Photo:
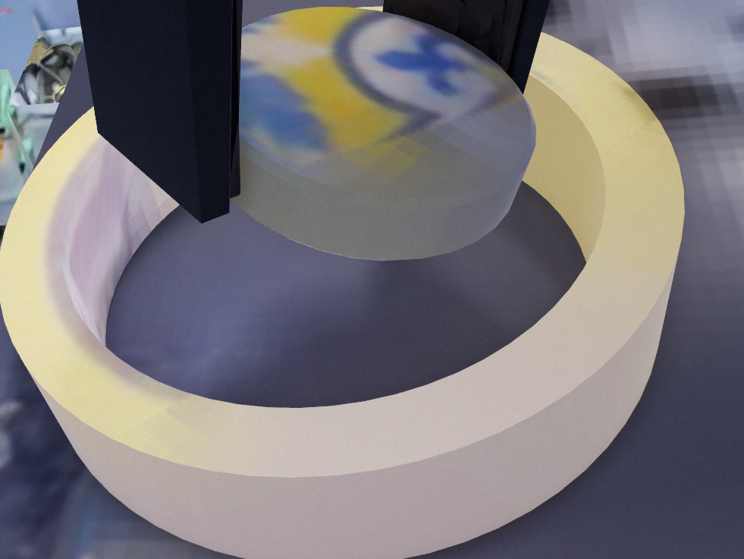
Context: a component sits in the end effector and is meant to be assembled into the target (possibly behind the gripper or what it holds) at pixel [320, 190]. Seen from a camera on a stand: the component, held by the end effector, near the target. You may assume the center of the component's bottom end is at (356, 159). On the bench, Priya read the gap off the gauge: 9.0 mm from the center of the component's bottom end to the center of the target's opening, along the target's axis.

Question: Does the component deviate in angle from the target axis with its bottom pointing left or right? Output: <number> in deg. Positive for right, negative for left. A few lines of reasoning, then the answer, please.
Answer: Bottom at (356, 159)
10 mm back along its center line: (371, 98)
If it were straight, that would be at (348, 99)
The difference has a component of 22.7 px right
At about 7.7 px/mm, that's 22.7 / 7.7 = 2.9 mm
Its tail end leans asin(2.9 / 10) = 17° that way, so its bottom points left
Final answer: -17
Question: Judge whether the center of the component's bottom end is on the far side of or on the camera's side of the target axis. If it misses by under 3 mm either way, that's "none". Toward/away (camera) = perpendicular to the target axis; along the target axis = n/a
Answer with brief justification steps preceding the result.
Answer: Bottom at (356, 159), target at (320, 190)
Gap along the axis ≈ 9.0 mm
Pushed straight in, it lands at (362, 208)
Its miss has a component of 24.6 px towards the camera
Scale that way ≈ 4.43 px/mm
Offset = 24.6 / 4.43 = 5.6 mm
Final answer: camera's side
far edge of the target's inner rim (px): (301, 43)
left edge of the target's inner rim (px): (61, 233)
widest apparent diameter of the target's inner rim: 551 px
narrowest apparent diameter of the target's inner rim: 360 px
